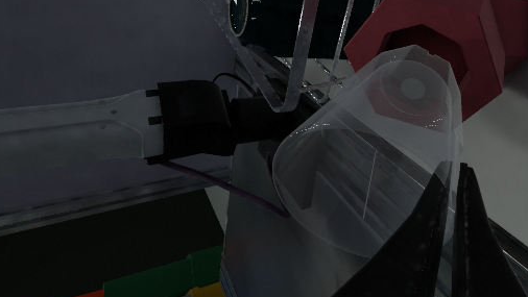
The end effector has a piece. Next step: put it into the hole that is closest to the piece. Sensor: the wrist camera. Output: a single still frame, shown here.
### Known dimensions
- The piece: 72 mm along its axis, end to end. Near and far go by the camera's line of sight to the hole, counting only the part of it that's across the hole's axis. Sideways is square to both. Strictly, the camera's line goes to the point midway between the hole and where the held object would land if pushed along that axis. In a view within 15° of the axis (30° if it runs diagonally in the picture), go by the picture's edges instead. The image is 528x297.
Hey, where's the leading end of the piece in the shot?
[414, 85]

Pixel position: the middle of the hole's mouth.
[420, 70]

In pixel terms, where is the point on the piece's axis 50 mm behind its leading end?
[383, 154]

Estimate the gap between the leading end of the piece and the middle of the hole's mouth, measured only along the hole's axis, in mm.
15.0 mm

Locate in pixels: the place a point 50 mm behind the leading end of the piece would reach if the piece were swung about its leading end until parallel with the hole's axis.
[379, 154]

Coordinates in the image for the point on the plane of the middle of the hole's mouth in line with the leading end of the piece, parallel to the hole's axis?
[421, 71]

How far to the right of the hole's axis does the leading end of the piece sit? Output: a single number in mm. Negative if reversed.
0.5

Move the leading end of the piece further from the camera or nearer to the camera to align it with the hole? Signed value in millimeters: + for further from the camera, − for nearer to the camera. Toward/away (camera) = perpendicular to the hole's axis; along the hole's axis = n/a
-0.2

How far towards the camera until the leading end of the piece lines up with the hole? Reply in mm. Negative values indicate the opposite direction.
0.2

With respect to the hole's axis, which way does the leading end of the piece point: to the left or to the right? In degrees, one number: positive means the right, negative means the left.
-1

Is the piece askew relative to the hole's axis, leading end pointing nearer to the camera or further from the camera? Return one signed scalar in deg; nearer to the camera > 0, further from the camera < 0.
-1

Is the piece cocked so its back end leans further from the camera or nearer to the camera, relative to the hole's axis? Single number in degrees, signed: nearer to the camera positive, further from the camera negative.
1
